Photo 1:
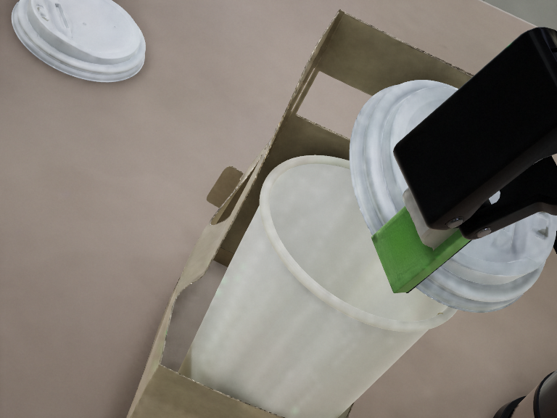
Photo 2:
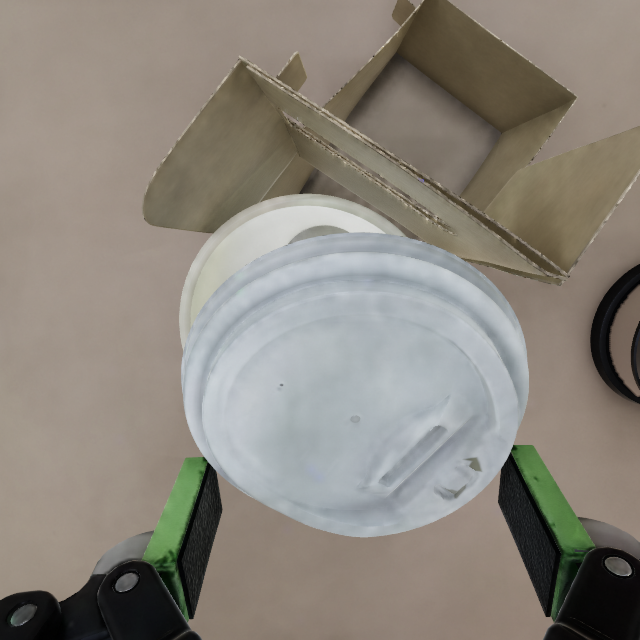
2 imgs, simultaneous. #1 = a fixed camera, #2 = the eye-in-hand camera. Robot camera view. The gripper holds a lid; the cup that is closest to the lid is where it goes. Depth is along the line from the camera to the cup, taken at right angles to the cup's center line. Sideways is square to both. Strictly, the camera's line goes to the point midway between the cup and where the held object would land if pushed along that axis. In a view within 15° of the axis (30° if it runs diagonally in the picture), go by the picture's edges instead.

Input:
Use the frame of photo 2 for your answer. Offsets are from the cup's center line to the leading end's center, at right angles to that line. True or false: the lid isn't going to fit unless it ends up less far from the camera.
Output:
True
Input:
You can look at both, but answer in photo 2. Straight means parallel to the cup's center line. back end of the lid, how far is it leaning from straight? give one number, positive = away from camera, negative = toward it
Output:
+19.0°
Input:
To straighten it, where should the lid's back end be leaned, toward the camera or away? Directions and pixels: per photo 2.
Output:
It should be leaned toward the camera.
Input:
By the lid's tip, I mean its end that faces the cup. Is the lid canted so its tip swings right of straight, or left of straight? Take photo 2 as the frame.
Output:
Left
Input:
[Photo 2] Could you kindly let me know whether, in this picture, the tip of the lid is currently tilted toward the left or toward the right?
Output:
The tip is tilted toward the left.
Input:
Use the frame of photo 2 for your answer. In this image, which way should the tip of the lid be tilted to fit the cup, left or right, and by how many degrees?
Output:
Right, 3.5 degrees
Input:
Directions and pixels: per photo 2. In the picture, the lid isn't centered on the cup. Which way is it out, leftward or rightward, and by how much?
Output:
Rightward, 14.0 mm
